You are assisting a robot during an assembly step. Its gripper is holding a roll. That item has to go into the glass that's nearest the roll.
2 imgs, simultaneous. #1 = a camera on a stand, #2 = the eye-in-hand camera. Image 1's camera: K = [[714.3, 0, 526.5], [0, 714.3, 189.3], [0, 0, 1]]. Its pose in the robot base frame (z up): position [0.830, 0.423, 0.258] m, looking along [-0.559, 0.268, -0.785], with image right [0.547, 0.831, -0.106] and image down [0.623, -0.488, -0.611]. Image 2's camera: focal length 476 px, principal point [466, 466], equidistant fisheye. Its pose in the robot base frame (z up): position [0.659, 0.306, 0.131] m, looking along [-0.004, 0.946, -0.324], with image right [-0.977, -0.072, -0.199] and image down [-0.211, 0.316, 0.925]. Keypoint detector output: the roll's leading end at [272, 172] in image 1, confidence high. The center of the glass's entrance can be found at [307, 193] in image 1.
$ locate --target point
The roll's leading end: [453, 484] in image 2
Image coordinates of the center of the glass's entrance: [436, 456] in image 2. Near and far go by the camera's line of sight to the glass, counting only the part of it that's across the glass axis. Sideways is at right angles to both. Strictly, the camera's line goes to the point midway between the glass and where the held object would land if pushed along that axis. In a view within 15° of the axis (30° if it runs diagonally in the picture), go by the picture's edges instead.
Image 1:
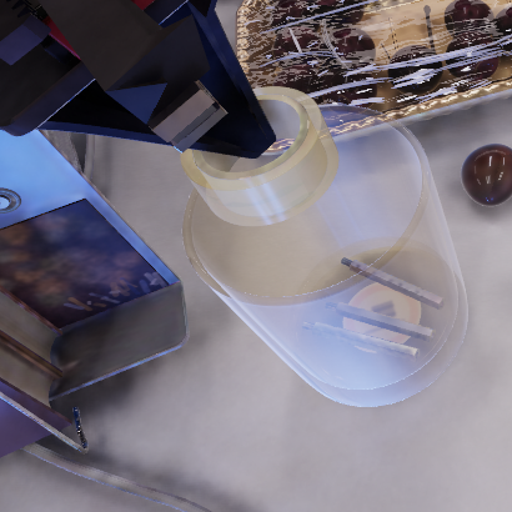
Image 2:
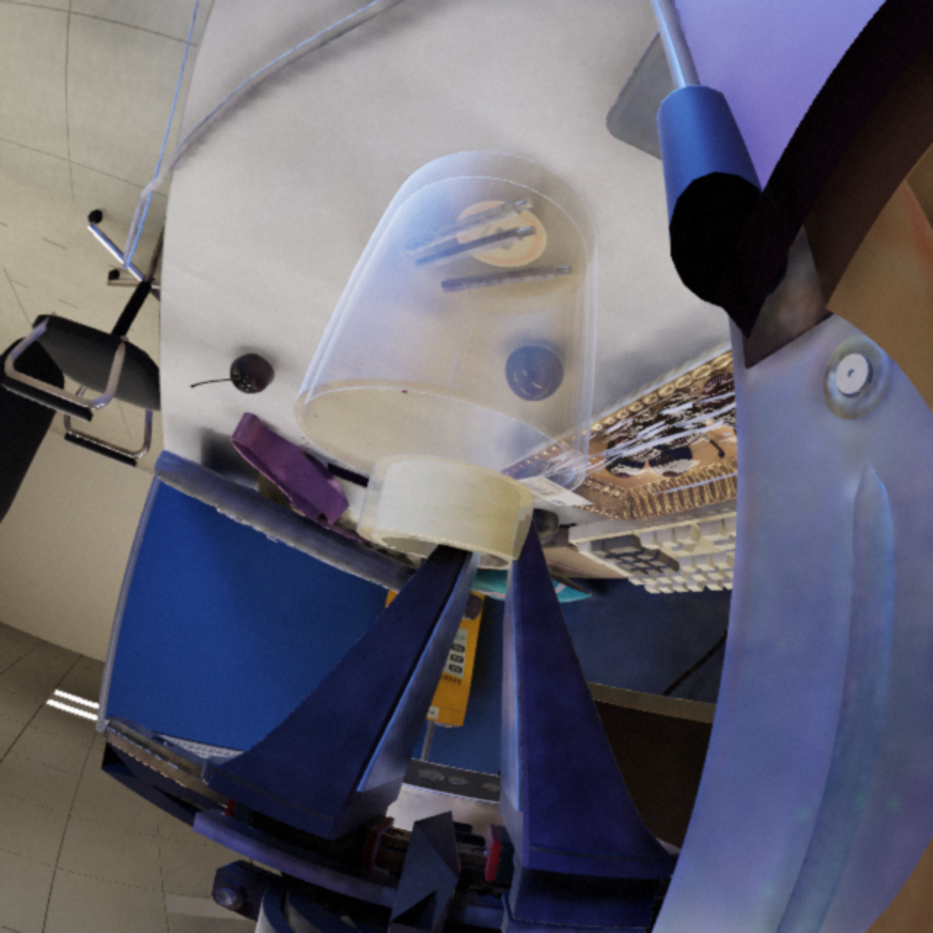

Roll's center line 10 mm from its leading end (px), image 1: [260, 151]
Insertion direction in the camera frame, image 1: [0.11, 0.61, 0.78]
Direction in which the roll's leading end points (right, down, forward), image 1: [0.09, 0.63, 0.77]
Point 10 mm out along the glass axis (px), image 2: [427, 491]
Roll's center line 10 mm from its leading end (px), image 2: [445, 523]
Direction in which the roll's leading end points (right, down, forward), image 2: [0.19, -0.93, 0.30]
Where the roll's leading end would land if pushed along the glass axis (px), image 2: [460, 453]
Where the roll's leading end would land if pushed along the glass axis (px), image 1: [283, 189]

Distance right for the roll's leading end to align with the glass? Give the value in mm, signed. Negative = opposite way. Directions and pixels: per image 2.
-6.0

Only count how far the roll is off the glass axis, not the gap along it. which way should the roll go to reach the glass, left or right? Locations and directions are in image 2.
left

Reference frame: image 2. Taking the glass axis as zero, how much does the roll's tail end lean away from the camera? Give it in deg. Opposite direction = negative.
+1

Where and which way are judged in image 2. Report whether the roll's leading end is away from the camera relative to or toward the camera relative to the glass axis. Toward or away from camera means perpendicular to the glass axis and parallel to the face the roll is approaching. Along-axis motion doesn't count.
Toward

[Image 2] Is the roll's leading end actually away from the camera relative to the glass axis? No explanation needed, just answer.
No

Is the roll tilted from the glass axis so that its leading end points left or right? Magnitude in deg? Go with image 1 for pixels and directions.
1° left

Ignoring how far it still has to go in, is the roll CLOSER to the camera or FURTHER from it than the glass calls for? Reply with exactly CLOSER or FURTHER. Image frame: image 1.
FURTHER

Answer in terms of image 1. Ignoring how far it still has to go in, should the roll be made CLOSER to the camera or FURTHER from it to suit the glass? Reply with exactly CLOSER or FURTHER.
CLOSER

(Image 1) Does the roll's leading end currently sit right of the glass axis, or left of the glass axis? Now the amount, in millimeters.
5.8 mm left
